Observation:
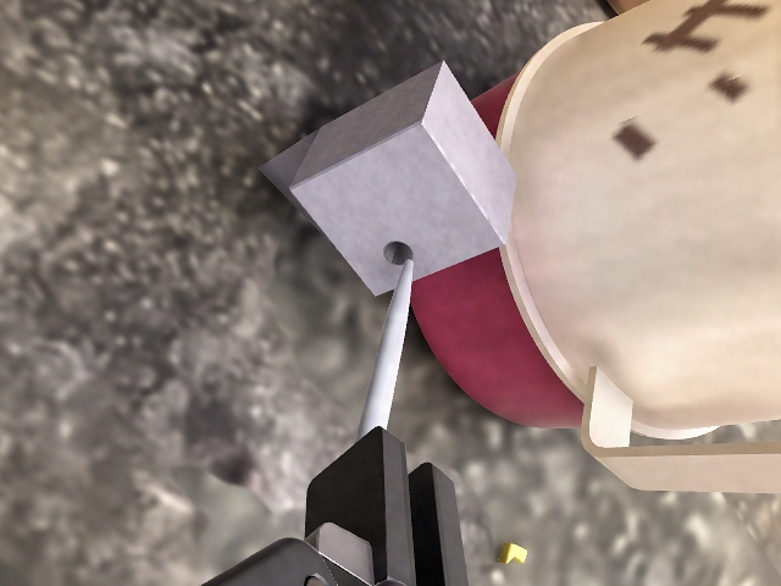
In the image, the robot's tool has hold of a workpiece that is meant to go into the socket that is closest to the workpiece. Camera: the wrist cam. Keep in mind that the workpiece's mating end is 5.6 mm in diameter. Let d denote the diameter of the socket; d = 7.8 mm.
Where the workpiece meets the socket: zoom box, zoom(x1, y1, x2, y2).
zoom(340, 230, 470, 360)
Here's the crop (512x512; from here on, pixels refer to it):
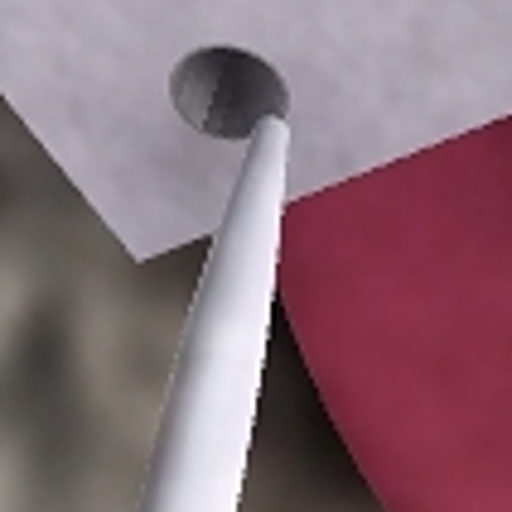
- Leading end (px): (271, 130)
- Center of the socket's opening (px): (228, 93)
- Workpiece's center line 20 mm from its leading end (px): (228, 320)
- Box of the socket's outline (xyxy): [173, 48, 284, 137]
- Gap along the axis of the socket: 3 mm
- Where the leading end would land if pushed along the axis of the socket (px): (278, 105)
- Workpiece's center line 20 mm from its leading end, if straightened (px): (214, 317)
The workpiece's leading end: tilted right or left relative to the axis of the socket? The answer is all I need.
Left
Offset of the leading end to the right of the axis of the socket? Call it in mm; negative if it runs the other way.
4
